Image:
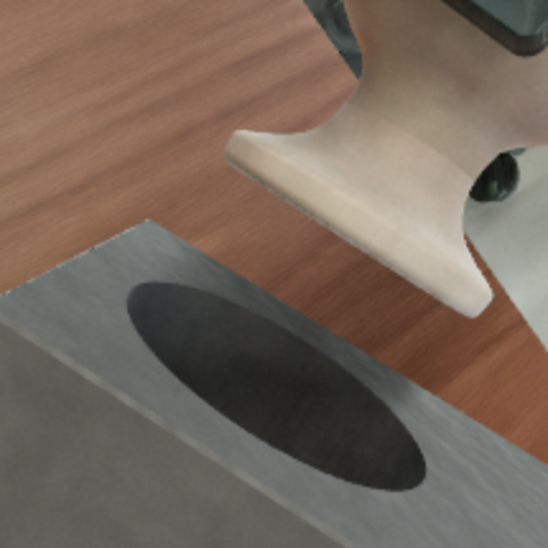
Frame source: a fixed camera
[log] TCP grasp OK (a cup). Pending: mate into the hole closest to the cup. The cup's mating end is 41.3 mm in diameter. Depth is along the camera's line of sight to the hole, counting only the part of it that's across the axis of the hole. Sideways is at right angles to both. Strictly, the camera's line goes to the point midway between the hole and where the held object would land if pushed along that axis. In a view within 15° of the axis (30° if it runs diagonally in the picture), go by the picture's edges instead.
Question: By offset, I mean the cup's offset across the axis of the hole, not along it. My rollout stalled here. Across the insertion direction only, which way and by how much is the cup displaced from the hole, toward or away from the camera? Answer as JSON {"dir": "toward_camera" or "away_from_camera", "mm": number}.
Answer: {"dir": "away_from_camera", "mm": 13.5}
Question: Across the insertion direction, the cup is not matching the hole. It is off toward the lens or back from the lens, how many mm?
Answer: Back from the lens, 13.5 mm.
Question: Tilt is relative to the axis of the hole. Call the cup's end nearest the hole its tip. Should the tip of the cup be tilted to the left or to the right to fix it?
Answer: The tip should be tilted to the right.
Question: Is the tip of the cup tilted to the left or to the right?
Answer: The tip is tilted to the left.
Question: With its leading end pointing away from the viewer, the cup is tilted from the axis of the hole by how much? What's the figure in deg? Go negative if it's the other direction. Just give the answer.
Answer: -10
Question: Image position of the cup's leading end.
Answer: (344, 237)
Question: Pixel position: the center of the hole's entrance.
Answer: (276, 376)
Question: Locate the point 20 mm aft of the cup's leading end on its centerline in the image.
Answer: (428, 114)
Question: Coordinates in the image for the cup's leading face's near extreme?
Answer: (344, 236)
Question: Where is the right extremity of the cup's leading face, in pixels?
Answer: (473, 321)
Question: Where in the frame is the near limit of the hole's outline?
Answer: (244, 430)
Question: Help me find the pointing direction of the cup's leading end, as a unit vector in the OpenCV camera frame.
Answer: [-0.54, 0.83, 0.14]
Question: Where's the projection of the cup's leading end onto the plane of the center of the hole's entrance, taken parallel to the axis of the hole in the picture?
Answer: (277, 342)
